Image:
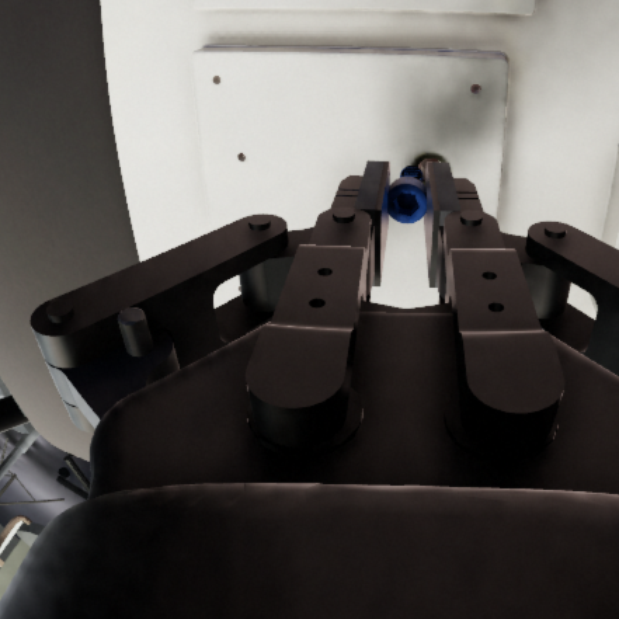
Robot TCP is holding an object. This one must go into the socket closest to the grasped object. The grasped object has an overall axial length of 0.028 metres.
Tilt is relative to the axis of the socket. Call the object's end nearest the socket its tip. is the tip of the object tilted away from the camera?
yes
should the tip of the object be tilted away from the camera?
no
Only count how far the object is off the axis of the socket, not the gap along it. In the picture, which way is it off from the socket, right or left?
left
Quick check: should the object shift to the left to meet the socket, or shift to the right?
It should shift to the right.
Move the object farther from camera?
No
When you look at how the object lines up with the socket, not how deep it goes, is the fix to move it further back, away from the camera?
No
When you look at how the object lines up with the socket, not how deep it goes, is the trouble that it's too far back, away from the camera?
Yes
